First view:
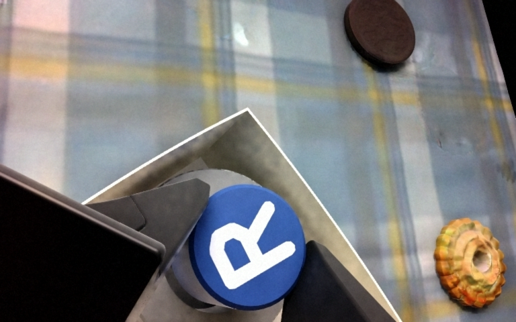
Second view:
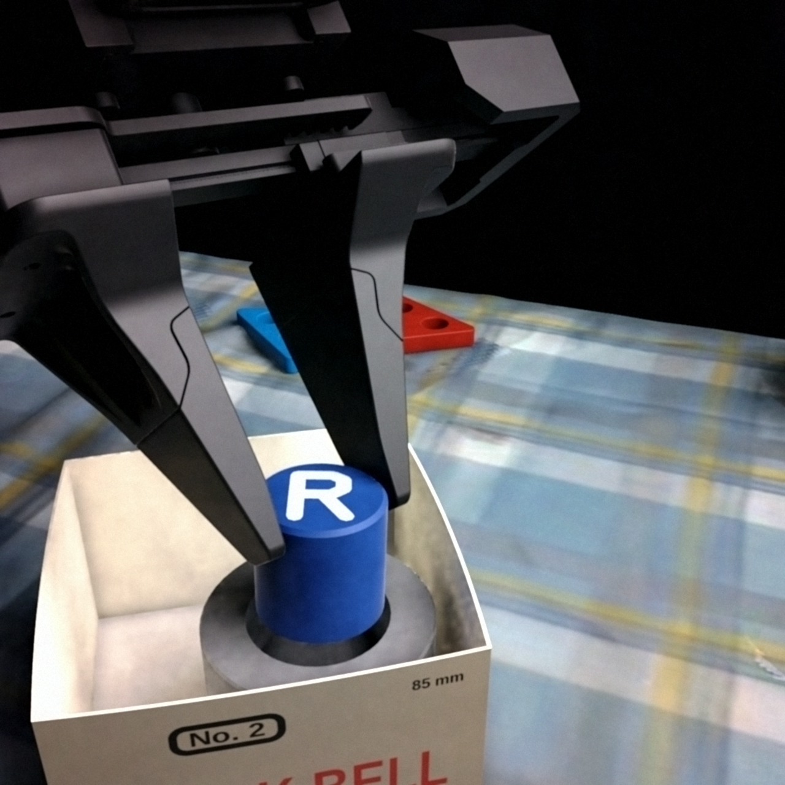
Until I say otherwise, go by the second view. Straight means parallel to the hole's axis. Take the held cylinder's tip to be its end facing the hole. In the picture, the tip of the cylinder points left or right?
left

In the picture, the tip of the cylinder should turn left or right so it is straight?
right

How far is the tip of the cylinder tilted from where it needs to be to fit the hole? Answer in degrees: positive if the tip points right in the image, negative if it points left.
-2°

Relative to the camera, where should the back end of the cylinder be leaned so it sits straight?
Toward the camera

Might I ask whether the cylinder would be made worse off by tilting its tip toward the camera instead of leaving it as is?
Yes
